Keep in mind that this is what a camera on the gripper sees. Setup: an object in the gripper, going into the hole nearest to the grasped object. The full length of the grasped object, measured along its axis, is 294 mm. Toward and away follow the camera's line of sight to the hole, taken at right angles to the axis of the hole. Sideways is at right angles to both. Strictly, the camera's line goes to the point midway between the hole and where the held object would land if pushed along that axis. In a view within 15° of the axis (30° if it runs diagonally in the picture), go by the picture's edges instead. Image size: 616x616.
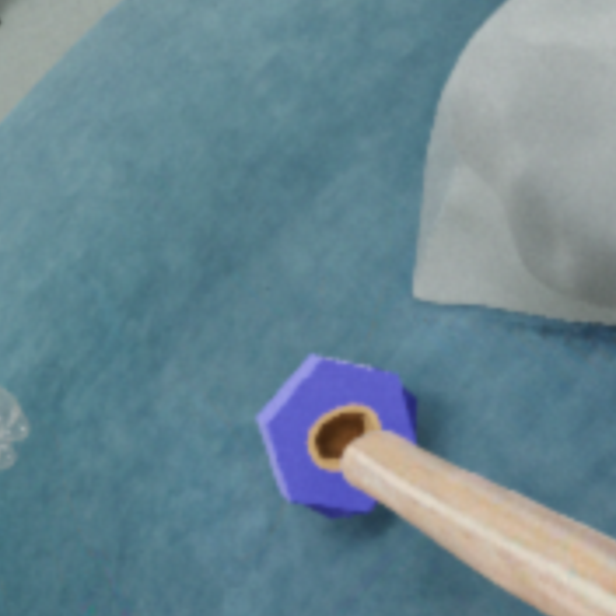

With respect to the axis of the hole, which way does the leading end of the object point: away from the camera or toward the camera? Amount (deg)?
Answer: 0°
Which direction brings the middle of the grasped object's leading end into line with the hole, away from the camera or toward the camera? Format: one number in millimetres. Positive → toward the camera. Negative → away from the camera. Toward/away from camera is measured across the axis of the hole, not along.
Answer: -6
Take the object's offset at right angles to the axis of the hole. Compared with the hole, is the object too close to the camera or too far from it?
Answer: Too close
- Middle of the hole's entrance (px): [345, 437]
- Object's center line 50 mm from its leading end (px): [425, 490]
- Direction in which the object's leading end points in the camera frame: [-0.47, -0.14, 0.87]
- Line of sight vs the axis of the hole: 23°
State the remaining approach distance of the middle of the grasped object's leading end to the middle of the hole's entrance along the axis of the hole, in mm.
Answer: Unclear from this far: about 38 to 76 mm. A closer look would help.
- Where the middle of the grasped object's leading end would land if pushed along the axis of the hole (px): [332, 435]
